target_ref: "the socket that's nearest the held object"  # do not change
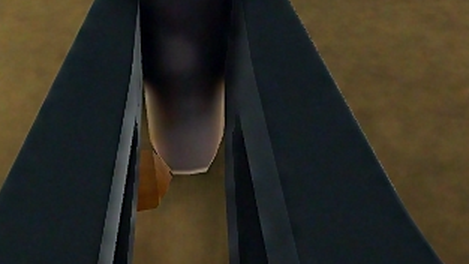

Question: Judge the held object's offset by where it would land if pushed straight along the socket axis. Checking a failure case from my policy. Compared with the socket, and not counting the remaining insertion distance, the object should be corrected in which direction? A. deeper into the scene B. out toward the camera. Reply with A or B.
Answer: A
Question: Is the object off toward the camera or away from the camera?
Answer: toward the camera
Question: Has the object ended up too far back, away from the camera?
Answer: No
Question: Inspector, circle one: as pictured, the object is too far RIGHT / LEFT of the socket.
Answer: Right
